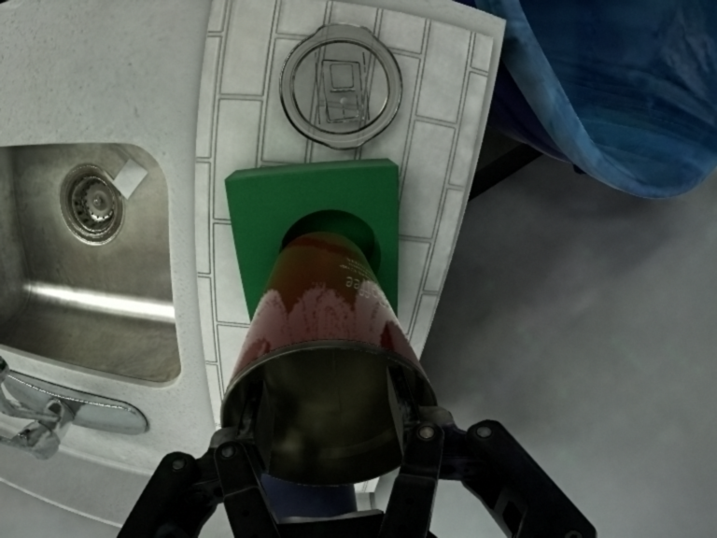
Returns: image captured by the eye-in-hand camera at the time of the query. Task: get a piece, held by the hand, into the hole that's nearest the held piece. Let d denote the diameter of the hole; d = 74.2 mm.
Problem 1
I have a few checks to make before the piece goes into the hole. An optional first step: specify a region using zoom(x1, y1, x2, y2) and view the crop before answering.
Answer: zoom(130, 170, 460, 500)
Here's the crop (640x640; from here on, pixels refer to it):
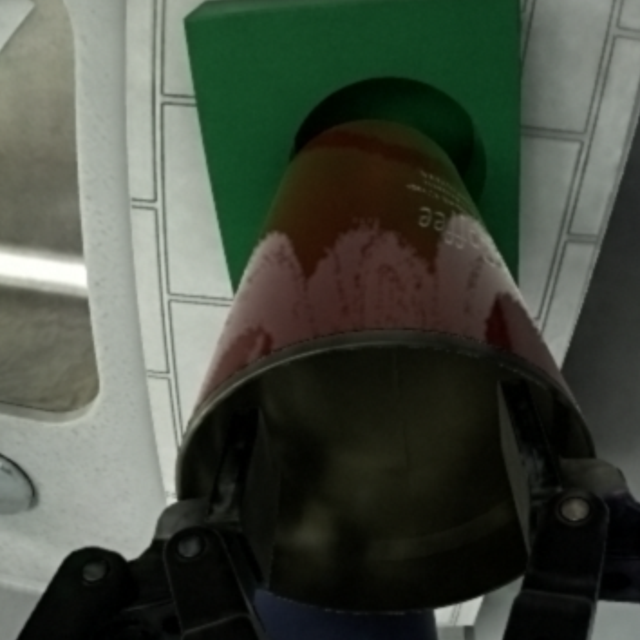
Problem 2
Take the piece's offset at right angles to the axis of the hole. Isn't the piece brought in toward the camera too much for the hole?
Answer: No
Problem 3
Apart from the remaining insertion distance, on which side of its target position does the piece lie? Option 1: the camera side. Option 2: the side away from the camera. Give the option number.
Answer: 2
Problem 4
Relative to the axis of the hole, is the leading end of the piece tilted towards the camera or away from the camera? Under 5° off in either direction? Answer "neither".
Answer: neither
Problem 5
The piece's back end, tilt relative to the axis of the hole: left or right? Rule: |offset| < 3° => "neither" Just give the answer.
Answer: neither
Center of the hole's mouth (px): (388, 173)
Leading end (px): (371, 206)
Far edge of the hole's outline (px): (394, 258)
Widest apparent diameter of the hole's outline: 198 px
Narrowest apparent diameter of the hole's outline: 181 px
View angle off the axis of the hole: 23.9°
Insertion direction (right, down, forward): [-0.12, -0.43, 0.90]
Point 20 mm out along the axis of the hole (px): (390, 196)
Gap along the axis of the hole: 3.5 mm
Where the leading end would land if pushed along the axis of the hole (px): (370, 202)
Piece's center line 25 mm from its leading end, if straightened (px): (372, 238)
